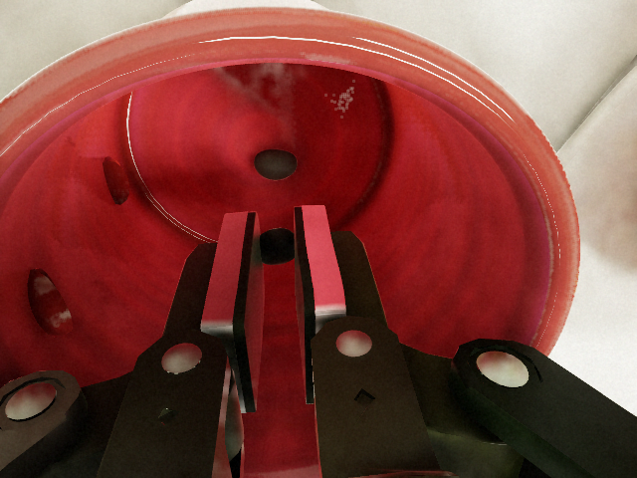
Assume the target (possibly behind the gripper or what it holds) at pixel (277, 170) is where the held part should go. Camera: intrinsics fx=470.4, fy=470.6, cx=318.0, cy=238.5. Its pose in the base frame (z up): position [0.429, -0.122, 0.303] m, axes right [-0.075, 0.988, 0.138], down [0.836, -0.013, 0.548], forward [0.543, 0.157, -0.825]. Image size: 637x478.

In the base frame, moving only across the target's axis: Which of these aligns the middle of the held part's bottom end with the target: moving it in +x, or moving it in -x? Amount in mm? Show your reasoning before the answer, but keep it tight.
Move right ≈ 2.6 mm, along [-0.15, 0.99, 0.00]
Move away from the camera ≈ -2.1 mm, along [0.99, 0.15, 0.00]
x: 2.6 × -0.15 + -2.1 × 0.99 = -2.5 mm
Answer: 2.5 mm -x

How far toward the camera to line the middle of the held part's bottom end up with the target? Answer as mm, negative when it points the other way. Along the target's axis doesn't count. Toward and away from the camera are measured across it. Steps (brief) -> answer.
Leading end at [276, 240], target at [277, 170]
Gap along the axis ≈ 32.3 mm
Pushed straight on, it lands at [269, 178]
Its miss has a component of 6.9 px away from the camera
Scale that way ≈ 3.22 px/mm
Offset = 6.9 / 3.22 = 2.1 mm
Answer: 2.1

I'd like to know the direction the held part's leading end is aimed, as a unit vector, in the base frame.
[-0.15, -0.01, -0.99]

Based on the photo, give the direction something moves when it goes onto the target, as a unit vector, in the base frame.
[0.00, 0.00, -1.00]
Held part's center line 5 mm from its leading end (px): [278, 255]
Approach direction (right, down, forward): [-0.14, -0.55, 0.82]
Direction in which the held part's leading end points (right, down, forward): [-0.14, -0.67, 0.73]
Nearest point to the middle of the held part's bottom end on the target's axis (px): [286, 231]
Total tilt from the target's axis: 9°
